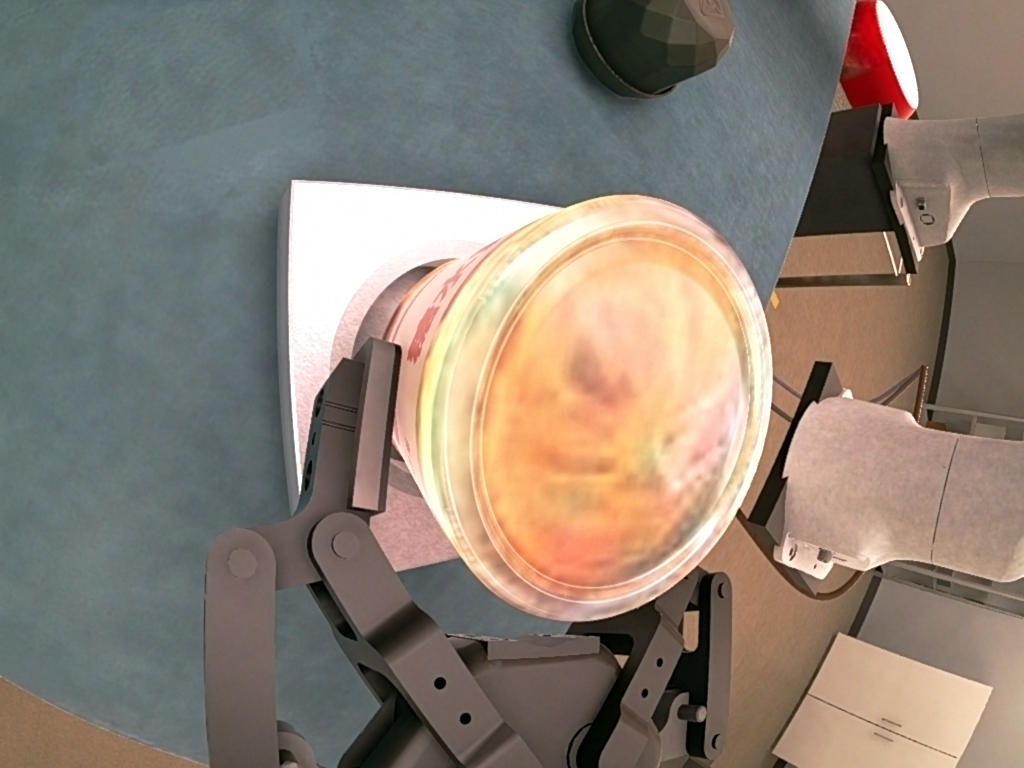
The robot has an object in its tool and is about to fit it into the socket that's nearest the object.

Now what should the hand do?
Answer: Swing the object's rear end 3.4° up in the image and 3.0° farther from the camera, pivoting on its leading end. Shift the object 7.4 mm farther from the camera. Then push it straight in.
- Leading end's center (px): (493, 375)
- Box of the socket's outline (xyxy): [350, 258, 552, 481]
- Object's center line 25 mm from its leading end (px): (536, 388)
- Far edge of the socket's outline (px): (550, 387)
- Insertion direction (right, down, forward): [-0.53, -0.10, 0.84]
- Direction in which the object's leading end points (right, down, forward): [-0.48, -0.15, 0.87]
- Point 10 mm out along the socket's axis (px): (473, 373)
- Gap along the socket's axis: 36.8 mm
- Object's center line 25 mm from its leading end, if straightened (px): (541, 383)
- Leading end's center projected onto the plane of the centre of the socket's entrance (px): (443, 366)
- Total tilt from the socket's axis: 4.6°
